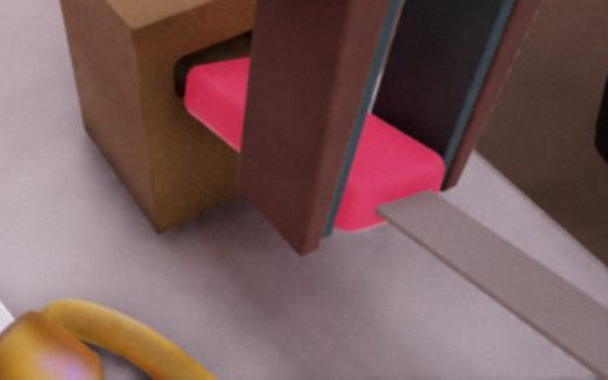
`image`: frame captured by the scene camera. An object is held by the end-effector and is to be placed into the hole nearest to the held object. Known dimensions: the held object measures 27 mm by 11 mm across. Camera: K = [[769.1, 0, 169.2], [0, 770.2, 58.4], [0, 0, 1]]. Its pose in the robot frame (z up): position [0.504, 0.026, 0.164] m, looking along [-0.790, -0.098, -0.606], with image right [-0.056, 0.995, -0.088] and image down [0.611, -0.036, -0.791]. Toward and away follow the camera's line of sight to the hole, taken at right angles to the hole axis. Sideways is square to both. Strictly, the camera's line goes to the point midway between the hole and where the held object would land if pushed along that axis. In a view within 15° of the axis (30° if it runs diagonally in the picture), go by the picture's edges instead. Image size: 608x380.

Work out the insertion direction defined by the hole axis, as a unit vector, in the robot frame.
[-0.85, -0.53, 0.00]

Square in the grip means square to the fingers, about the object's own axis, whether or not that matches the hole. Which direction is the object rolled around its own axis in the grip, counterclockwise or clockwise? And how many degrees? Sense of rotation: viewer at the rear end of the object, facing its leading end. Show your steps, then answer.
Across its leading end, its midline runs from (222, 96) to (227, 58)
Square in the fingers, that would run from (224, 95) to (225, 58)
So it's rolled about 6° clockwise
Answer: 6 degrees clockwise

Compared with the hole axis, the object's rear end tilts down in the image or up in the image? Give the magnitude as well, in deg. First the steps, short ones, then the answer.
Leading end at (224, 77)
50 mm back along its center line: (372, 179)
If it were straight, that would be at (359, 210)
The difference has a component of 31.2 px up in the image
At about 5.18 px/mm, that's 31.2 / 5.18 = 6.0 mm
Its rear end leans asin(6.0 / 50) = 7° that way, so its leading end points down in the image
Answer: 7 degrees up

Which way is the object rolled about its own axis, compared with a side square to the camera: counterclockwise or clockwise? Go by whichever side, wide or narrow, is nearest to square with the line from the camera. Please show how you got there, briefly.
Across its leading end, its midline runs from (222, 96) to (227, 58)
Square to the camera, that would run from (212, 94) to (236, 60)
So it's rolled about 35° counterclockwise
Answer: counterclockwise

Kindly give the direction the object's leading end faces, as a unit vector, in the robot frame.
[-0.81, -0.57, -0.13]

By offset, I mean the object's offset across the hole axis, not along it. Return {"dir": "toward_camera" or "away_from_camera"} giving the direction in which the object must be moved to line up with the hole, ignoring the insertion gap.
{"dir": "toward_camera"}

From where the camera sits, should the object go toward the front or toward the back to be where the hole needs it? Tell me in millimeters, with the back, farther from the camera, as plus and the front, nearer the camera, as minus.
-2.3 mm

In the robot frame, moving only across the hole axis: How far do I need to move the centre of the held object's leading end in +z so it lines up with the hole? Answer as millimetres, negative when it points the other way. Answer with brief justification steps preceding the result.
Move down in the image ≈ -3.0 mm, along [0.45, -0.72, -0.53]
Move away from the camera ≈ -2.3 mm, along [-0.28, 0.45, -0.85]
z: -3.0 × -0.53 + -2.3 × -0.85 = 3.5 mm
Answer: 3.5

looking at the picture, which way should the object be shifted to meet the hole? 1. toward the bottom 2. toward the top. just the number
2

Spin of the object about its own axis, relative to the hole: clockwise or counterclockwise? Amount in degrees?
15 degrees clockwise

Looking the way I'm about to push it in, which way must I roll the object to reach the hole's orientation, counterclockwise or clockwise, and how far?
Counterclockwise, 15°.
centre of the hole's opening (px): (225, 60)
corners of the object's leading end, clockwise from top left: (184, 64), (267, 51), (261, 89), (180, 104)
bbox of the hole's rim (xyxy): [172, 20, 274, 101]
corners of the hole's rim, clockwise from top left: (172, 60), (274, 20), (274, 61), (176, 101)
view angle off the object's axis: 43 degrees
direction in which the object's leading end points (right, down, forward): [-0.51, -0.37, 0.78]
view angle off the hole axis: 47 degrees
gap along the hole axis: 1.4 mm
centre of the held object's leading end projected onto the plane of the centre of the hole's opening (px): (221, 74)
